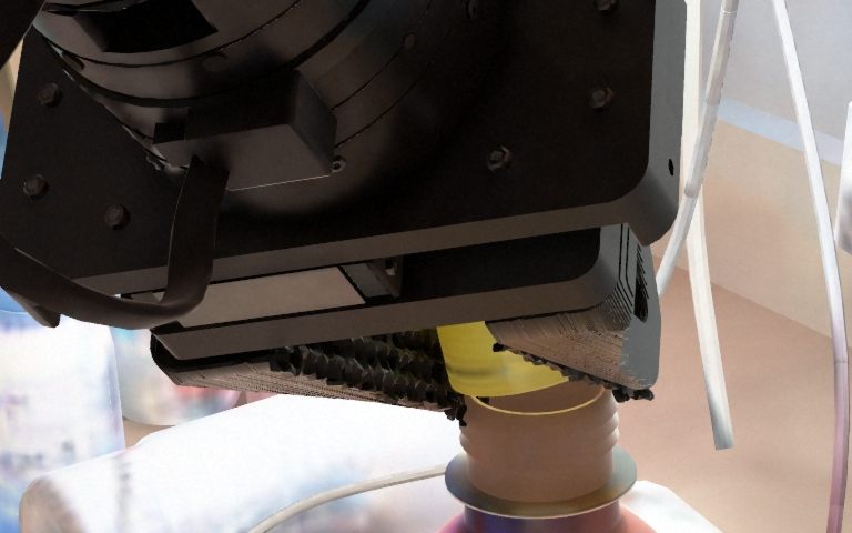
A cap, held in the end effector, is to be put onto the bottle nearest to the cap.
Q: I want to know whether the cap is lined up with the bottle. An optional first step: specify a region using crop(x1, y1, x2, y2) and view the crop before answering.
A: crop(410, 200, 680, 470)
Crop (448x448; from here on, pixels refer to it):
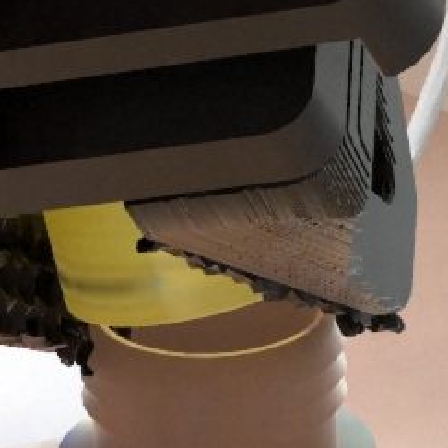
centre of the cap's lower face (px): [213, 269]
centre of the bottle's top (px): [210, 309]
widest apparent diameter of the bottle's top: 242 px
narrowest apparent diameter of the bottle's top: 97 px
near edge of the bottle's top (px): [212, 360]
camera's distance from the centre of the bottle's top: 52.1 cm
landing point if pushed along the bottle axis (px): [215, 322]
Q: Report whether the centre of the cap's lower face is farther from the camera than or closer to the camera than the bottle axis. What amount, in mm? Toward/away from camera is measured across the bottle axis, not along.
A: 3.4 mm closer
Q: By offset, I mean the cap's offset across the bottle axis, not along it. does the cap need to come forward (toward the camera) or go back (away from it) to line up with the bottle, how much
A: back, 3.4 mm
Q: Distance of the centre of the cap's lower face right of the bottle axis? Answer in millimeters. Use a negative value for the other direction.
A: 0.4
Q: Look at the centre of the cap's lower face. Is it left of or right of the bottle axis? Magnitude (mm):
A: 0.4 mm right
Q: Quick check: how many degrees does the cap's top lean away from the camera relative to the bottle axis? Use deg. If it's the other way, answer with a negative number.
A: 6
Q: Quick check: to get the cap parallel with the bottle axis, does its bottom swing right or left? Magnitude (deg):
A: 12 degrees left
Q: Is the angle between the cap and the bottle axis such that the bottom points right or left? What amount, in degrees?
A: 12 degrees right
